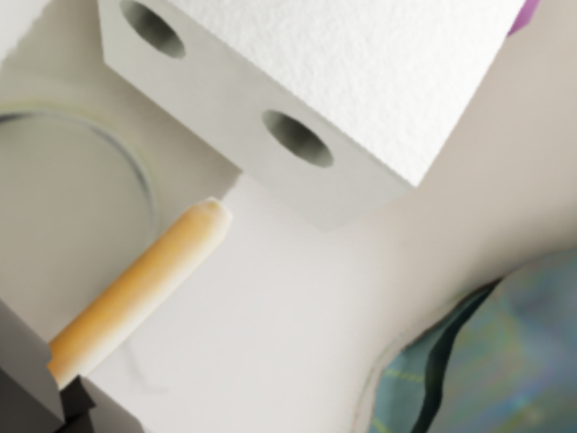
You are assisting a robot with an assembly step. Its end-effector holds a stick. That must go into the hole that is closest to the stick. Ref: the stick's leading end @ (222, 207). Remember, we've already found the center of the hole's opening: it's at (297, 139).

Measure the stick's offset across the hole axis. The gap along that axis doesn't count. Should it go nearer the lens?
No

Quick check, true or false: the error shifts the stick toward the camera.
True

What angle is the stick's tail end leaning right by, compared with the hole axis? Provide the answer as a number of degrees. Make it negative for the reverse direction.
-5

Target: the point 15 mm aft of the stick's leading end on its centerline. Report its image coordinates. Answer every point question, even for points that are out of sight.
(119, 310)

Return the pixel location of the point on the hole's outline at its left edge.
(261, 112)

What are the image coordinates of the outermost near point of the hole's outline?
(307, 127)

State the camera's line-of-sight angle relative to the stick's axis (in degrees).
79

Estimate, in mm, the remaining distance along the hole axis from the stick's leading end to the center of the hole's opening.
12 mm

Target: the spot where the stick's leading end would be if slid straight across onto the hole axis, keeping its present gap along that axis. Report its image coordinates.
(233, 221)

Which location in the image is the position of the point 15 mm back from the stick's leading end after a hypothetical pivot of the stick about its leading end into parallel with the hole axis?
(129, 319)

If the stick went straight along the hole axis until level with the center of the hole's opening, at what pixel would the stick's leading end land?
(287, 123)
